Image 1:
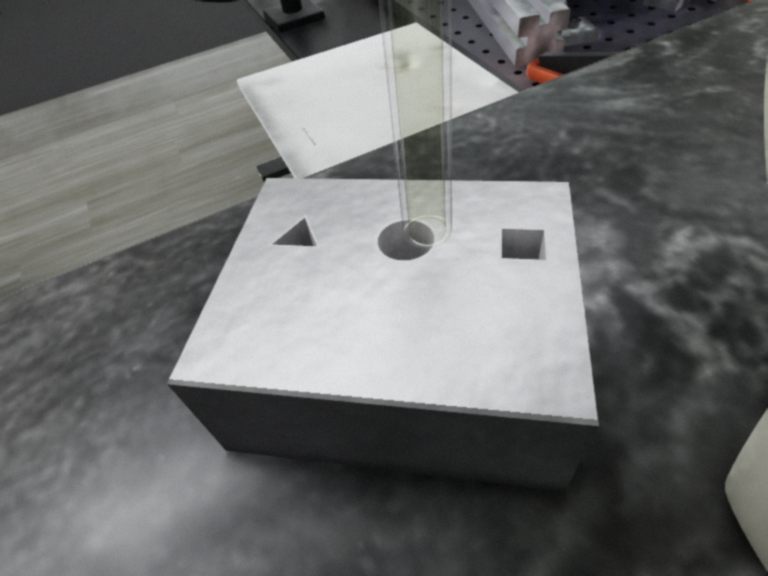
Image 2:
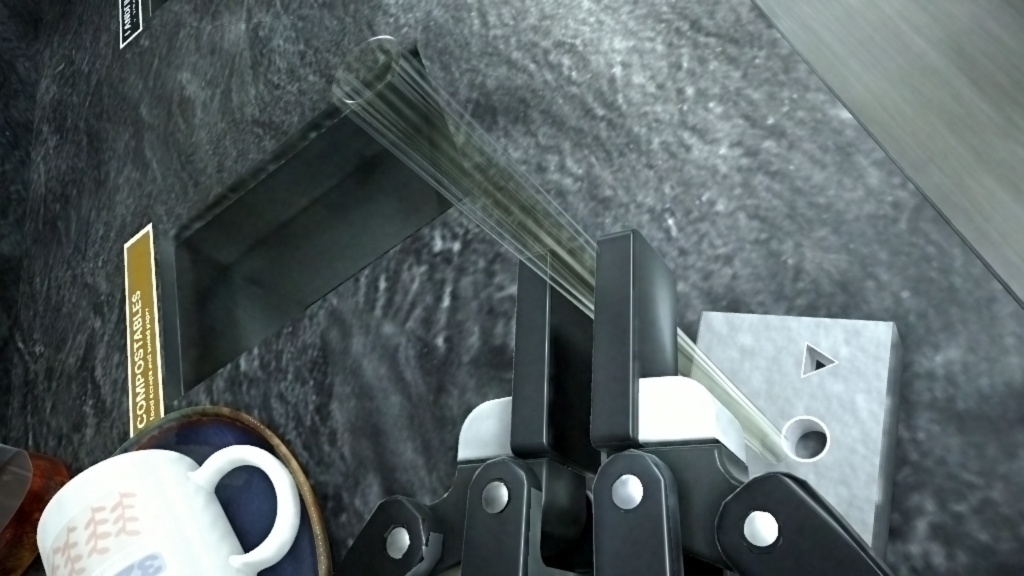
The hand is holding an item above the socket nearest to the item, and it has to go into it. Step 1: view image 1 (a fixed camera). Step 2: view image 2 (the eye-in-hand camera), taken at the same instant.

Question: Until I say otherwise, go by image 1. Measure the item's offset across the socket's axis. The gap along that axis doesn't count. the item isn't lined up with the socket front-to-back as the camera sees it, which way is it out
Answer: forward, toward the camera

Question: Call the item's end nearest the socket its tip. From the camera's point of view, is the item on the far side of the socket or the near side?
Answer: The near side

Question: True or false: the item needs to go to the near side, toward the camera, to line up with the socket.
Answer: False

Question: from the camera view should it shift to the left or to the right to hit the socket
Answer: to the left
